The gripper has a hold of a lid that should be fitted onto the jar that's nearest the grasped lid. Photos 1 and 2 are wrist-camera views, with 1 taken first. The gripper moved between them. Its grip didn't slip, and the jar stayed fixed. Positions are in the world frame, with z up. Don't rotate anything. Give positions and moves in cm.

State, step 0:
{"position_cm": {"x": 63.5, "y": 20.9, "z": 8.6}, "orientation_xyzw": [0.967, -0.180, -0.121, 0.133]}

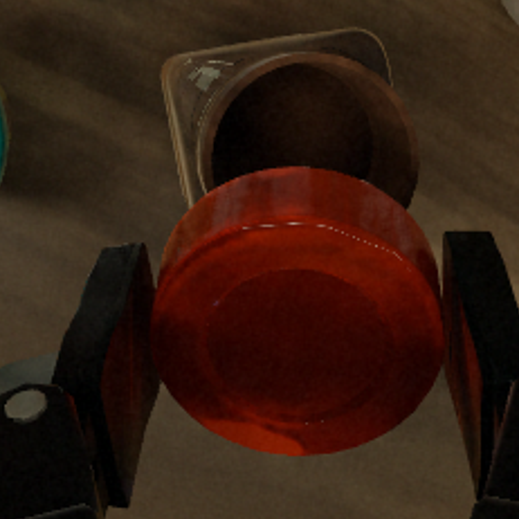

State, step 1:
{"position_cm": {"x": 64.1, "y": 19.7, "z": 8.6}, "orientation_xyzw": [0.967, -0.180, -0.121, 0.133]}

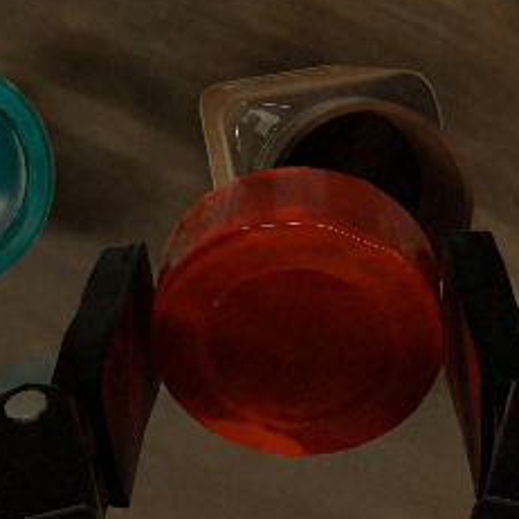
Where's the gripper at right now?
{"x": 64.1, "y": 19.7, "z": 8.6}
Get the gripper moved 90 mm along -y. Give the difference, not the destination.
{"x": 0.0, "y": -9.0, "z": 0.0}
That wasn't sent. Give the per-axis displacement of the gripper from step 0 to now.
{"x": 0.6, "y": -1.2, "z": 0.0}
